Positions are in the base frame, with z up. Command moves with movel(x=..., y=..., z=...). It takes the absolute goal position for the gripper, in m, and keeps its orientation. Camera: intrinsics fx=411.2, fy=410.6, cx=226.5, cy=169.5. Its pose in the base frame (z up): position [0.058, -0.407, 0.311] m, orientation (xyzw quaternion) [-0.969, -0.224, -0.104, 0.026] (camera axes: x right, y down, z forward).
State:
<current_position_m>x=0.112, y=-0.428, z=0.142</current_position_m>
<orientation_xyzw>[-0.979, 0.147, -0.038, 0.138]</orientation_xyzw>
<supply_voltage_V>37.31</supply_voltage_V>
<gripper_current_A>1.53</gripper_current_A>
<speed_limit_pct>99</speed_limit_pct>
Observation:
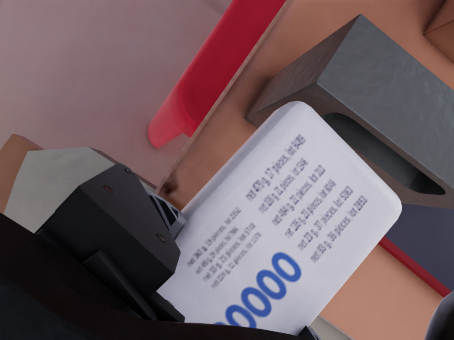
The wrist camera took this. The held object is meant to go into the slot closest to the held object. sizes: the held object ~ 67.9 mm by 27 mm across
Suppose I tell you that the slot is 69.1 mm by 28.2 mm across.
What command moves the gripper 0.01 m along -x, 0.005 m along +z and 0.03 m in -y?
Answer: movel(x=0.102, y=-0.458, z=0.147)
